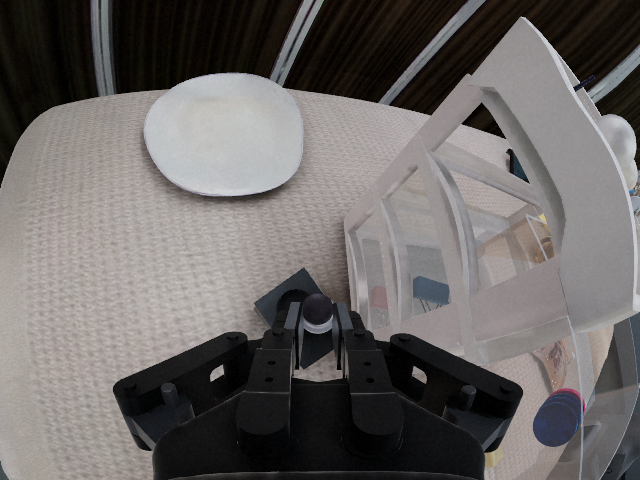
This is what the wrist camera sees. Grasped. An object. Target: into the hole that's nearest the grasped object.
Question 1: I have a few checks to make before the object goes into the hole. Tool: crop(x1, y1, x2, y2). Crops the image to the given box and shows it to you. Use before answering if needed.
crop(250, 250, 370, 370)
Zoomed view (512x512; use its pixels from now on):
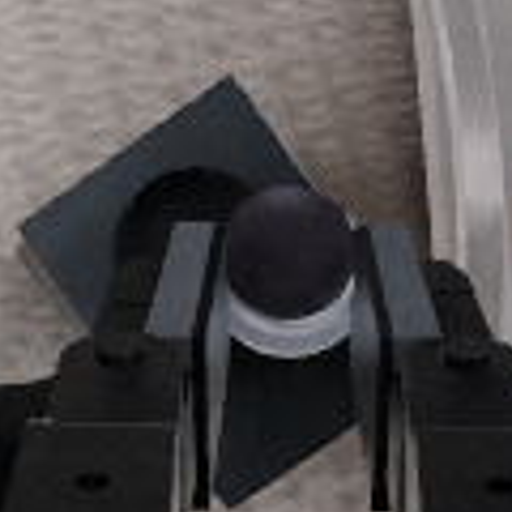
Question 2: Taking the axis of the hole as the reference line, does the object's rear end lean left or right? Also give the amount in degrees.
0 degrees
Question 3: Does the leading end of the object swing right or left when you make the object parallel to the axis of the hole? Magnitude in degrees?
0 degrees
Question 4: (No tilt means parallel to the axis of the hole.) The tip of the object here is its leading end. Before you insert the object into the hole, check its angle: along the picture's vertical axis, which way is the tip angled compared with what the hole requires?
Down
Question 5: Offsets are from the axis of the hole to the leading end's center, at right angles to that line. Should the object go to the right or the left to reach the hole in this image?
The left
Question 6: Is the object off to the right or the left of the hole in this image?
The right
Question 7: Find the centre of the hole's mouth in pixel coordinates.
(197, 253)
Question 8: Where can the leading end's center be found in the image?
(289, 277)
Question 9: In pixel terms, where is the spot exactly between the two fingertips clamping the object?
(290, 312)
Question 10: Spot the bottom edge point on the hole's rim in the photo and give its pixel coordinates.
(197, 337)
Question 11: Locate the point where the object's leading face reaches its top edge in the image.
(289, 199)
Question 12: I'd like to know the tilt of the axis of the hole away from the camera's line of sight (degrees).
9 degrees
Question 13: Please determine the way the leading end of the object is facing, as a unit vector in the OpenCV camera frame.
[-0.02, 0.45, 0.89]
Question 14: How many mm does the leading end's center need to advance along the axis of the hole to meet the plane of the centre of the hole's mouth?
Hard to tell from nearly end-on: probably 0 to 18 mm. A side view would help.
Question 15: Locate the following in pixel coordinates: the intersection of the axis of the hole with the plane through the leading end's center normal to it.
(192, 263)
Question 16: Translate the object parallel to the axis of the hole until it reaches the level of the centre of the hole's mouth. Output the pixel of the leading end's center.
(289, 267)
